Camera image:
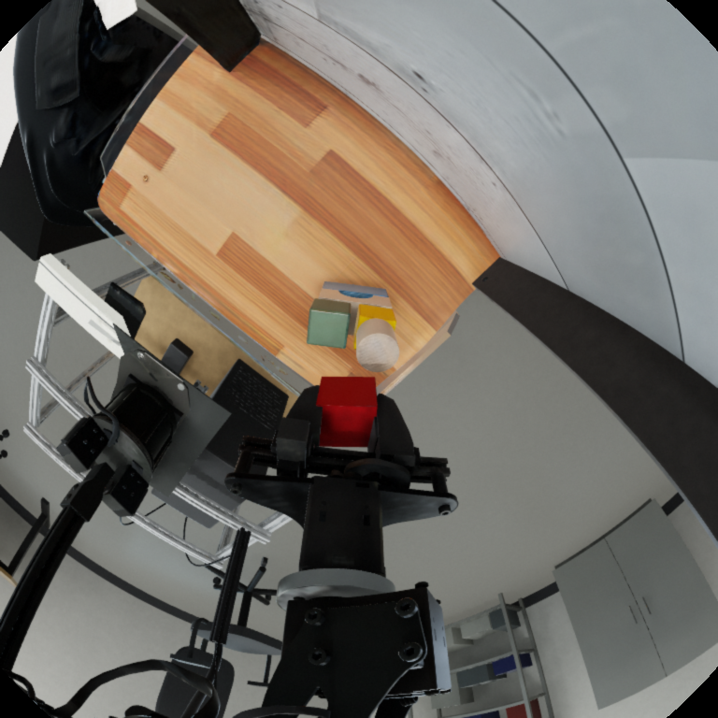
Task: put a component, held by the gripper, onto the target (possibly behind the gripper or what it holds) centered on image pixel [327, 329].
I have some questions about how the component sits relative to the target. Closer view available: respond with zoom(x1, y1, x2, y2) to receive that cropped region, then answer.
zoom(260, 270, 440, 450)
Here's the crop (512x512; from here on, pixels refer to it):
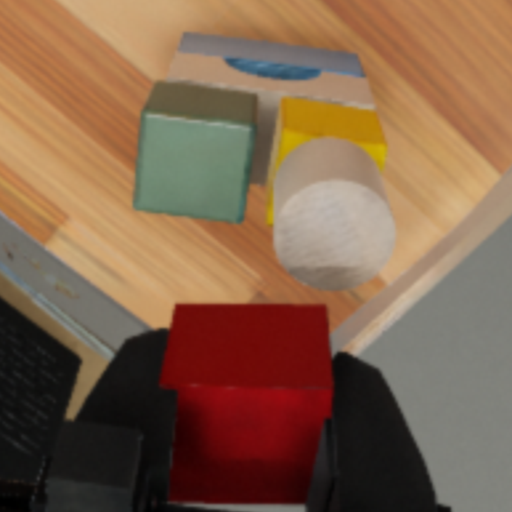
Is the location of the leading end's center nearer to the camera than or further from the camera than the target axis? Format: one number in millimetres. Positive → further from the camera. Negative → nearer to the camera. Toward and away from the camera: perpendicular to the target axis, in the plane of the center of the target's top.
+16
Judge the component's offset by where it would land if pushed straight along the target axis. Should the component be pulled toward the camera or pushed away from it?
pulled
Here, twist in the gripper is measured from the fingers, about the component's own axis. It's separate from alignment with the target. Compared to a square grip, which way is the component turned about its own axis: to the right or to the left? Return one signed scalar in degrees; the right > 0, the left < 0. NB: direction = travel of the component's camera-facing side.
-8
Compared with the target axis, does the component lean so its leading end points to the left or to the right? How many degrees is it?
Right, 1°
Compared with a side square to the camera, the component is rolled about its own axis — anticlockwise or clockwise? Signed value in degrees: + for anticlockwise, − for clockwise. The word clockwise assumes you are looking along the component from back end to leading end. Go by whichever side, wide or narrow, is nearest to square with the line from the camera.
+3
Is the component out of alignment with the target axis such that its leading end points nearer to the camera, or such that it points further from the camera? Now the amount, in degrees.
0°
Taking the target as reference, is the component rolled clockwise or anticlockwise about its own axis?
Anticlockwise
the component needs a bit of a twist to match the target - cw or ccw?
cw
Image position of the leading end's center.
(251, 362)
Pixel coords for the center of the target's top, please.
(192, 169)
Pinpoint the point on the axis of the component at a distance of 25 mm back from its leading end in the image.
(247, 436)
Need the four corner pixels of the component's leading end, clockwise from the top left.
(174, 302), (327, 304), (322, 416), (181, 414)
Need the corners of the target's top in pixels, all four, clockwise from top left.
(140, 110), (257, 125), (243, 226), (131, 212)
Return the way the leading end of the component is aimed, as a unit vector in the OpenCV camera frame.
[0.00, -0.46, 0.89]
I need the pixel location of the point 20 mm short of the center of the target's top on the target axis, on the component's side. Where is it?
(186, 201)
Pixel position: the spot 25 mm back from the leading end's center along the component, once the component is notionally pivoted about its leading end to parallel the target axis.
(248, 436)
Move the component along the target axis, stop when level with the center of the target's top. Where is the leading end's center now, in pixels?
(255, 232)
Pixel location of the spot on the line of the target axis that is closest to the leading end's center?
(169, 286)
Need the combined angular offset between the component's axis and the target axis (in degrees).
1°
